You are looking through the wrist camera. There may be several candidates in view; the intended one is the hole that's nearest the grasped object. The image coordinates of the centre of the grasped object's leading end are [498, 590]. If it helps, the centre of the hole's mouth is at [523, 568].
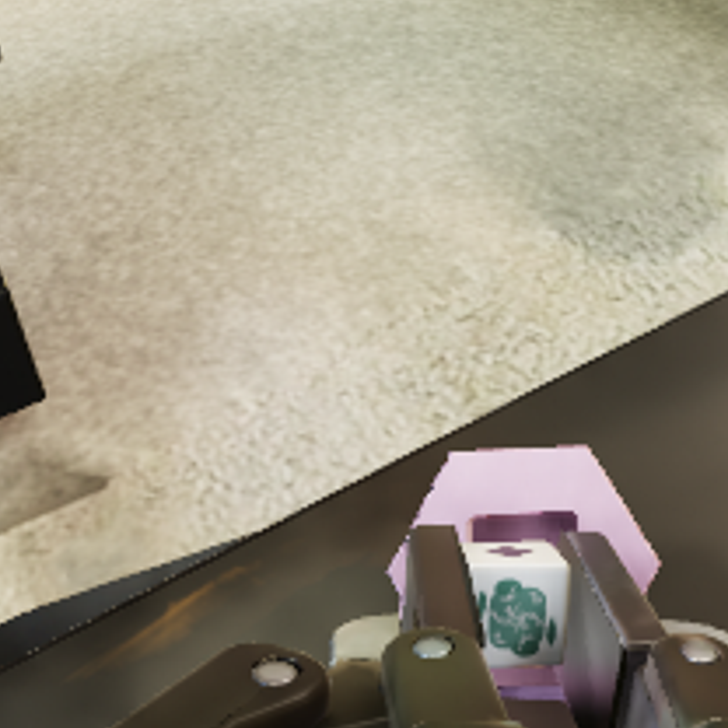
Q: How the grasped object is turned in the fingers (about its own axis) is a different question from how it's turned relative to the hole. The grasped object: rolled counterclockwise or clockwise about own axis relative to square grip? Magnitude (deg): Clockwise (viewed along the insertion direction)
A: Counterclockwise, 2°
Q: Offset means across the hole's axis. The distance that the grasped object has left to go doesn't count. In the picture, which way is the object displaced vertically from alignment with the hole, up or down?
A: Down
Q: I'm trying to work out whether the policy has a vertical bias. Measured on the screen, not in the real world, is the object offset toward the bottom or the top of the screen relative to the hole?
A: Bottom
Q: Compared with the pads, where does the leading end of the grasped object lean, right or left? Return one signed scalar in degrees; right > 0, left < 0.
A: 1
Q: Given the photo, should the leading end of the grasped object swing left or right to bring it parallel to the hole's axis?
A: Right
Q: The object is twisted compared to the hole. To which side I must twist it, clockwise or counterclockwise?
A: Counterclockwise
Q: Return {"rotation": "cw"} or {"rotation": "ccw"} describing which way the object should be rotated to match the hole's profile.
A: {"rotation": "ccw"}
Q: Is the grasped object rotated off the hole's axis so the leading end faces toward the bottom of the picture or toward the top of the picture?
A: Up
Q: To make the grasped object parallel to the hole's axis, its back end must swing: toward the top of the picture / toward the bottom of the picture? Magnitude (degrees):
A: Up, 12°
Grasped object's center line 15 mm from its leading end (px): [514, 616]
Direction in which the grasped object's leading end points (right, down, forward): [0.00, -0.24, 0.97]
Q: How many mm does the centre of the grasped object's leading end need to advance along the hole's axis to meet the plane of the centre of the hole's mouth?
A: Hard to tell when looking along the axis: about 2 to 22 mm. A look from the side would settle it.
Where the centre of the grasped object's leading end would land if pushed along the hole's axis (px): [500, 588]
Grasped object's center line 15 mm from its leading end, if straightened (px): [492, 595]
